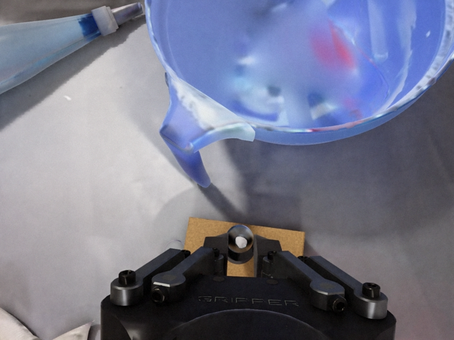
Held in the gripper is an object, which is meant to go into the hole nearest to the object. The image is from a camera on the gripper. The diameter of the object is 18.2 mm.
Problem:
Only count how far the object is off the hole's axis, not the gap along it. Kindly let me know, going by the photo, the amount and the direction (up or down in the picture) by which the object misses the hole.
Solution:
Up, 4 mm
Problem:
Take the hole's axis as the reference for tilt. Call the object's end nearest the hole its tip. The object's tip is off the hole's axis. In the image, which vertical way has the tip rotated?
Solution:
Up
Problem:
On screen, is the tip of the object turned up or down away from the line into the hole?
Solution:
up
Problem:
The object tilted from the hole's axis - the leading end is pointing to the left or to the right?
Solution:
Left
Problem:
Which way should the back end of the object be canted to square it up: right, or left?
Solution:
It should be canted left.
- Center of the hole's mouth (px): (238, 246)
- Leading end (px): (239, 238)
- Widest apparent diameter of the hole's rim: 29 px
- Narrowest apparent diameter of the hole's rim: 28 px
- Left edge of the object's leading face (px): (225, 239)
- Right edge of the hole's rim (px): (252, 246)
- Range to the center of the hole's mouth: 25.5 cm
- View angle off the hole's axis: 6.4°
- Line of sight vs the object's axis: 4.1°
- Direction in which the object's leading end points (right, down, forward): [0.00, 0.13, 0.99]
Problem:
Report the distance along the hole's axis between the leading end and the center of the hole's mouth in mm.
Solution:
Hard to tell when looking along the axis: roughly 11 to 38 mm. A side view would settle it.
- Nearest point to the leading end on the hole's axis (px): (236, 244)
